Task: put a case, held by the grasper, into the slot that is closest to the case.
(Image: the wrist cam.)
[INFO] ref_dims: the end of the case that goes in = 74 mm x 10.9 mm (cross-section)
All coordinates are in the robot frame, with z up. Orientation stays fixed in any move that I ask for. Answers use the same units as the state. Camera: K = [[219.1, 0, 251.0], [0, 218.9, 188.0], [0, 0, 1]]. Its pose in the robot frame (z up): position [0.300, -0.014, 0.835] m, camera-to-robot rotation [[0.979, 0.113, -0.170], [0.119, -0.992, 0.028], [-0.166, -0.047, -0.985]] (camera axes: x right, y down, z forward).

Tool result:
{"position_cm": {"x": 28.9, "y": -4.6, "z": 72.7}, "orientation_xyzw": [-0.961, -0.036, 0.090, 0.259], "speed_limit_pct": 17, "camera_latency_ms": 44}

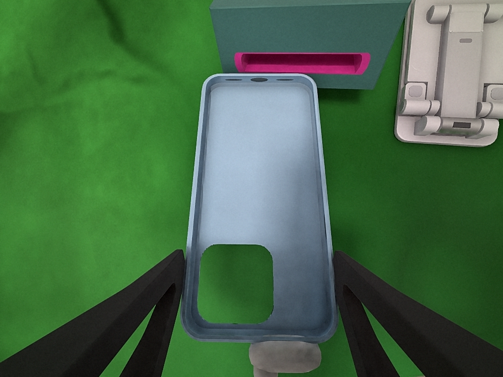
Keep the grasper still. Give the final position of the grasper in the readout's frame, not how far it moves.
{"x": 28.9, "y": -4.6, "z": 72.7}

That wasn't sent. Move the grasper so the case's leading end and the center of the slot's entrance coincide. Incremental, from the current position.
{"x": 2.5, "y": 0.9, "z": 0.2}
